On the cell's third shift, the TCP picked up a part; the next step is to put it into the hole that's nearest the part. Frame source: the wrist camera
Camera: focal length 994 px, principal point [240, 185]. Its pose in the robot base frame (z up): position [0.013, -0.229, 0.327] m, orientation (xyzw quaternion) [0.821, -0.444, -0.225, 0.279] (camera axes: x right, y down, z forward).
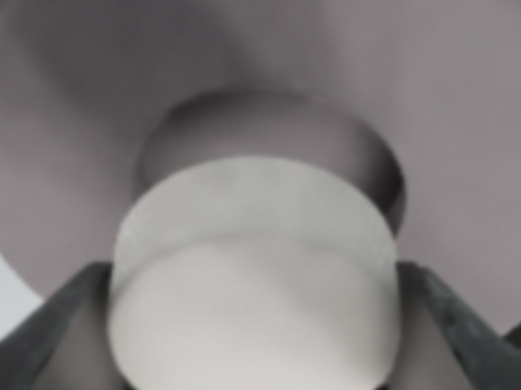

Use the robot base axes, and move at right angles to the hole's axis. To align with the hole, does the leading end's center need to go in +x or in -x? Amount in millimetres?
2.0 mm -x
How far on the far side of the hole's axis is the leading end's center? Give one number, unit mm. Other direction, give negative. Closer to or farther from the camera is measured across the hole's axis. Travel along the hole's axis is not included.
-2.2
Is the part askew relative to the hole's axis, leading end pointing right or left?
Left
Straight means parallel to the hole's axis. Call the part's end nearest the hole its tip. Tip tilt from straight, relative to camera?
2° away from the camera.
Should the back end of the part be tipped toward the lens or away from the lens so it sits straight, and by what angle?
Away from the lens, 2°
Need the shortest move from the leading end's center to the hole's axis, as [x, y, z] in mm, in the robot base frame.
[-2.0, -1.0, 0.0]
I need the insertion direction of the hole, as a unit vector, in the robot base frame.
[0.00, 0.00, -1.00]
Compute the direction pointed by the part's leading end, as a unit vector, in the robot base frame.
[-0.07, 0.06, -1.00]
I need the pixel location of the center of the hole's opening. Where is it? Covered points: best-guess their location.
[265, 198]
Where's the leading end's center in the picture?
[255, 265]
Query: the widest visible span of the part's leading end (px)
280
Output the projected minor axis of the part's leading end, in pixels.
201
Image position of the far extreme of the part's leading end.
[241, 357]
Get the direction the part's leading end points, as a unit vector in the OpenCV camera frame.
[0.03, -0.64, 0.77]
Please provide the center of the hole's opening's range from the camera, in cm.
16.8 cm
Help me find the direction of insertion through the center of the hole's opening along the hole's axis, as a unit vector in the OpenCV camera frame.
[0.12, -0.66, 0.74]
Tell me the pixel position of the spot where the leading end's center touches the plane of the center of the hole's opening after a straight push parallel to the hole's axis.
[266, 188]
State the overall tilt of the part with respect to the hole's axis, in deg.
6
